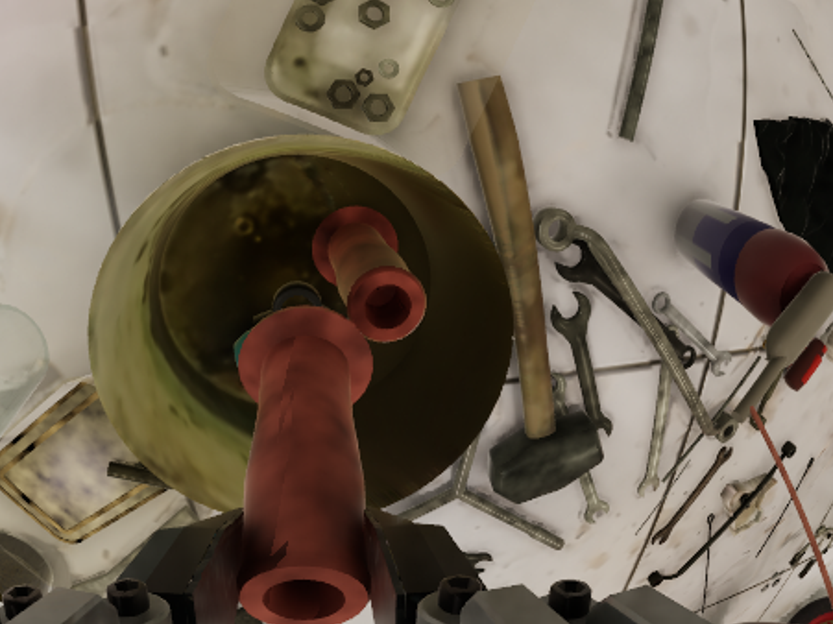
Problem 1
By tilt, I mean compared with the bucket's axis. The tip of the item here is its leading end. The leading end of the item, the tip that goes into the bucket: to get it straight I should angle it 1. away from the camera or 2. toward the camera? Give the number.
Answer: 1

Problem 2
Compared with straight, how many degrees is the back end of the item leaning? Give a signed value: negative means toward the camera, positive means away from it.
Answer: +7°

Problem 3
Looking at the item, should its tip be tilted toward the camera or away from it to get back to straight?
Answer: away

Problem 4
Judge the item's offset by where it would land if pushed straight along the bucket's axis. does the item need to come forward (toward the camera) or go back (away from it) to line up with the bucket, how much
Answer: back, 10.8 mm

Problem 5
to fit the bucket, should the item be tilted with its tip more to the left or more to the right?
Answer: left

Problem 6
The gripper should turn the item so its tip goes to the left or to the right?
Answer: So the tip goes to the left.

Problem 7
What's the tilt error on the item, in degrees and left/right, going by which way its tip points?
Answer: 4° right
